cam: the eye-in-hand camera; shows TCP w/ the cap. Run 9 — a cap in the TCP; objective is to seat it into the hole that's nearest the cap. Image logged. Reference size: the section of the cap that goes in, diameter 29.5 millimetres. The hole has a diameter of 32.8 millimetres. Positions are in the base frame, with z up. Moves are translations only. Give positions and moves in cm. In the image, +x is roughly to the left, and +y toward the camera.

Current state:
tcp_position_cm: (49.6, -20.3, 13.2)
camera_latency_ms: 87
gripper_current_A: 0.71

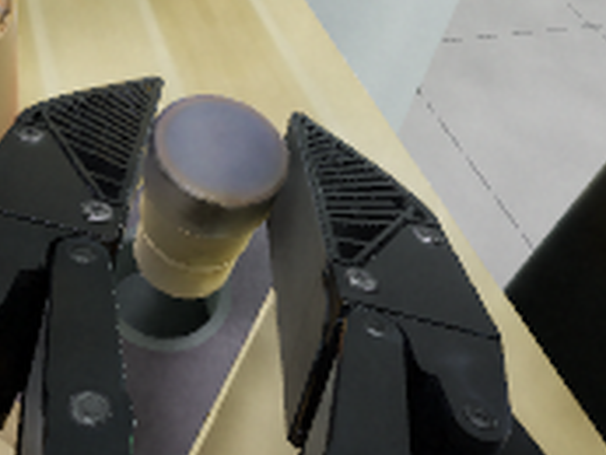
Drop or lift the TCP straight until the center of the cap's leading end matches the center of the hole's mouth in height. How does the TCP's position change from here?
(0.0, 0.0, -1.7)
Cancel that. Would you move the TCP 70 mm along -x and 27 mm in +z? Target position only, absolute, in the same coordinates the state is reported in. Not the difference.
(42.6, -20.3, 15.9)
